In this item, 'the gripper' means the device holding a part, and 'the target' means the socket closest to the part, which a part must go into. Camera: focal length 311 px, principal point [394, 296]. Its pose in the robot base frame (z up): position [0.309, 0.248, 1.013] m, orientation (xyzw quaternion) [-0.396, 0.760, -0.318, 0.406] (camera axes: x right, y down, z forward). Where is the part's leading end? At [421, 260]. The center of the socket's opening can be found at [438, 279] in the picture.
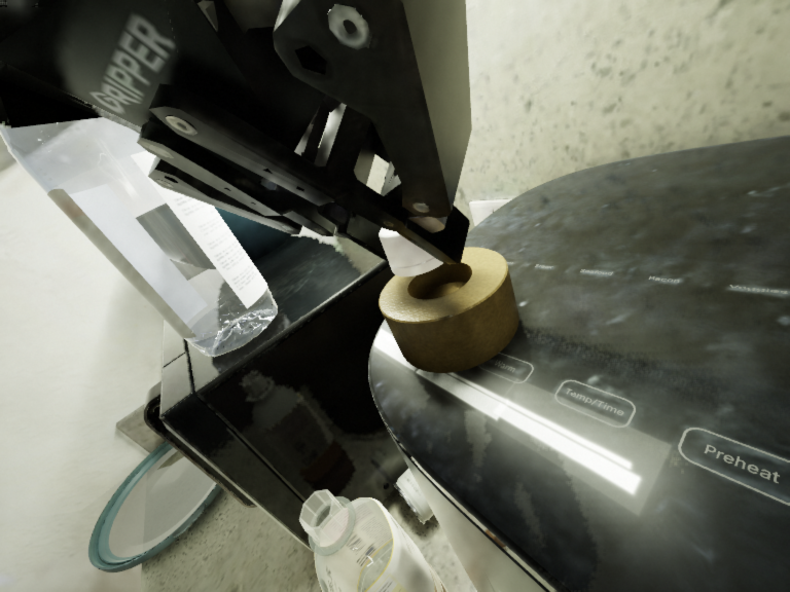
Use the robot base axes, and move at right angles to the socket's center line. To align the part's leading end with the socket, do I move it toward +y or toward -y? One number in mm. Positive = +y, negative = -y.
-2

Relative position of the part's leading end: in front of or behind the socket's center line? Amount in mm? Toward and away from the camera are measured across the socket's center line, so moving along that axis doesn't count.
behind, 6 mm

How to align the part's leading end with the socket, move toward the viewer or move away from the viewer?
toward

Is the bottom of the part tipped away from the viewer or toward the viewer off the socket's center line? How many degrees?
toward, 1°

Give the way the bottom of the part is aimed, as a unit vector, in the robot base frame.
[-0.01, 0.02, -1.00]

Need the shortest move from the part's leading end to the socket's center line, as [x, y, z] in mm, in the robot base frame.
[-7.3, -2.2, 0.0]

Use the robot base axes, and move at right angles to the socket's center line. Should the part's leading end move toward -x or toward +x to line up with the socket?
-x
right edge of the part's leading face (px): [451, 249]
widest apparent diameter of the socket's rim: 67 px
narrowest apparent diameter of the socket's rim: 32 px
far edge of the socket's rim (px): [433, 266]
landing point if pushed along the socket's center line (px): [427, 277]
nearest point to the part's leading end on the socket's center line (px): [432, 262]
